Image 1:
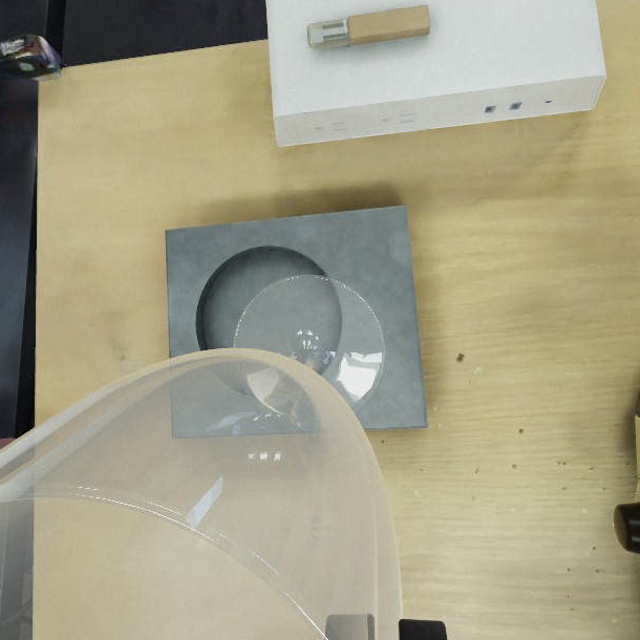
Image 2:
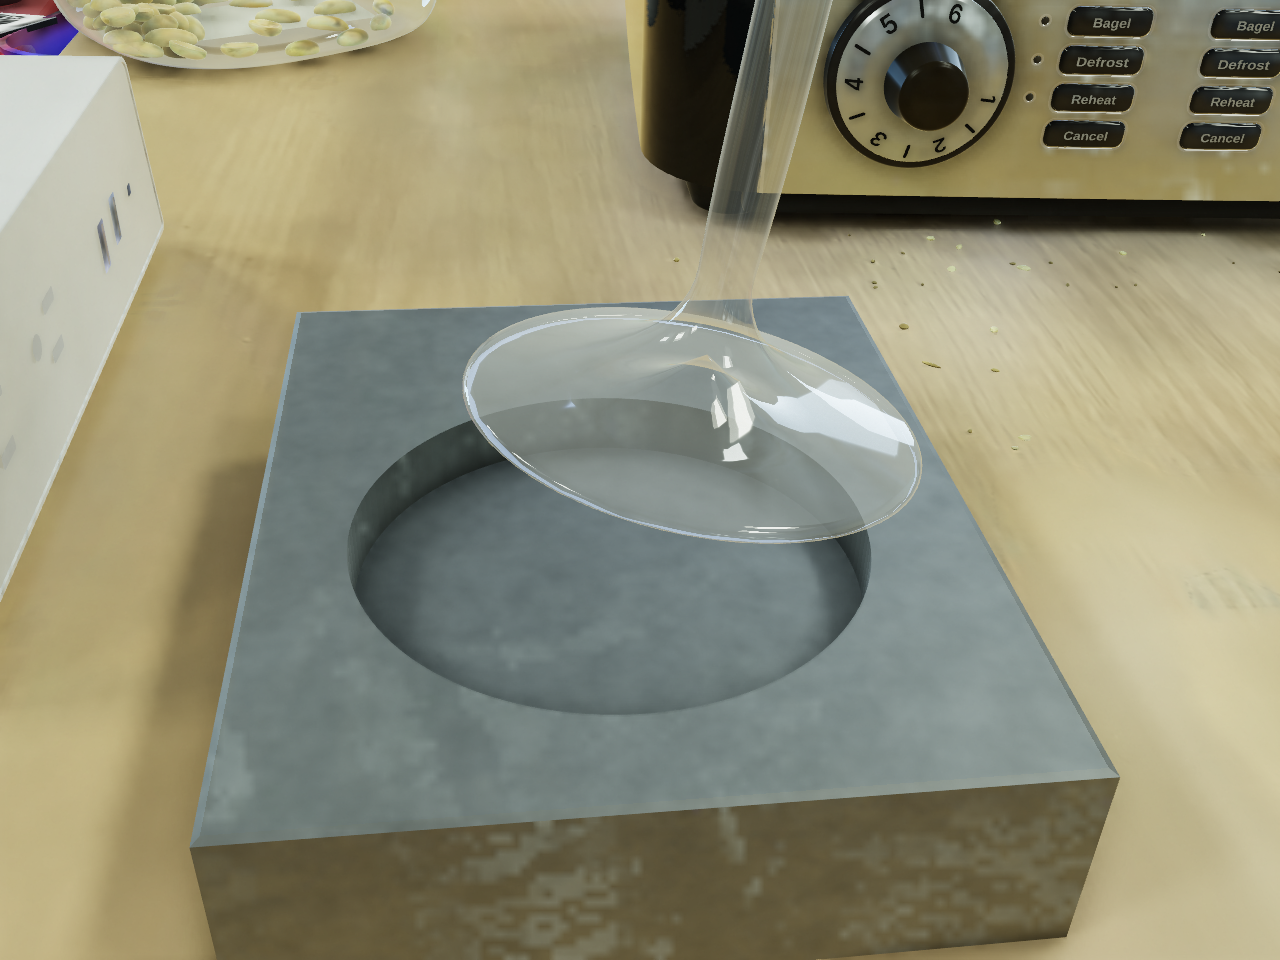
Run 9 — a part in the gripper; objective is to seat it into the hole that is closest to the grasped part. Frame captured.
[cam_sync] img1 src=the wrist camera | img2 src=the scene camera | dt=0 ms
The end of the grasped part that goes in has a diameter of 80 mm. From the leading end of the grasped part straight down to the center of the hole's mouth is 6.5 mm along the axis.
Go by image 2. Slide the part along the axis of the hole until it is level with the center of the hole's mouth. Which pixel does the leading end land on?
(691, 447)
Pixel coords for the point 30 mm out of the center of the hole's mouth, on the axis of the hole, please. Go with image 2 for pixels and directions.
(614, 366)
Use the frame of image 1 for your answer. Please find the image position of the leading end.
(308, 350)
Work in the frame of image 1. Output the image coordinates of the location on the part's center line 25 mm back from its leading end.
(301, 364)
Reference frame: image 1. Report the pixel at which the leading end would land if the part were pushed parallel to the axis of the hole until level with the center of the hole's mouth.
(311, 349)
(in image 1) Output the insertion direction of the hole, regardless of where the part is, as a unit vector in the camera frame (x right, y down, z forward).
[0.14, 0.12, 0.98]
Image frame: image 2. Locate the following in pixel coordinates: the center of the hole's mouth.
(610, 530)
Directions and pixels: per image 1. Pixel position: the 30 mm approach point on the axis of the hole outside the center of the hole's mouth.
(250, 323)
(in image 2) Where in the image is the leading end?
(693, 415)
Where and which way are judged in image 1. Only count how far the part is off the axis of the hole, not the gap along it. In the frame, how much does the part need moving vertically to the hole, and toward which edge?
14.8 mm, toward the top edge
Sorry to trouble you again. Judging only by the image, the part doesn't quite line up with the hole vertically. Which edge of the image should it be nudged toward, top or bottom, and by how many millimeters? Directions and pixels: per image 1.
Top, 14.8 mm
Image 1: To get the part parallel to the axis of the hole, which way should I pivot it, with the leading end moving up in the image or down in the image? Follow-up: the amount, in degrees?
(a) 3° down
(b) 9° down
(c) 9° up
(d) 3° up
b
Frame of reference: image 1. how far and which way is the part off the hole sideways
24.6 mm right
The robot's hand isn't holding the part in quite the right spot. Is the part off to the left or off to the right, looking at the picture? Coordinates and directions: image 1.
It's off to the right.
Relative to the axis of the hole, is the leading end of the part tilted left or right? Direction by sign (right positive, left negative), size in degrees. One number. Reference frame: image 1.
-3
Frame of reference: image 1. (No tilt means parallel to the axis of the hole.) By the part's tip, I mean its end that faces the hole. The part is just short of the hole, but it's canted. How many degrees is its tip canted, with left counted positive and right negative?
+3°
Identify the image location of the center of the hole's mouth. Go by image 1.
(267, 320)
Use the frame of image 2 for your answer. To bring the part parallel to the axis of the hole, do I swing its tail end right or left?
left
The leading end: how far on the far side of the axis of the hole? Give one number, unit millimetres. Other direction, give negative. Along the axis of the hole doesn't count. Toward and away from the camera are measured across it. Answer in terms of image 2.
+25.6
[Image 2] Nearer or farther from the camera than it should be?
farther
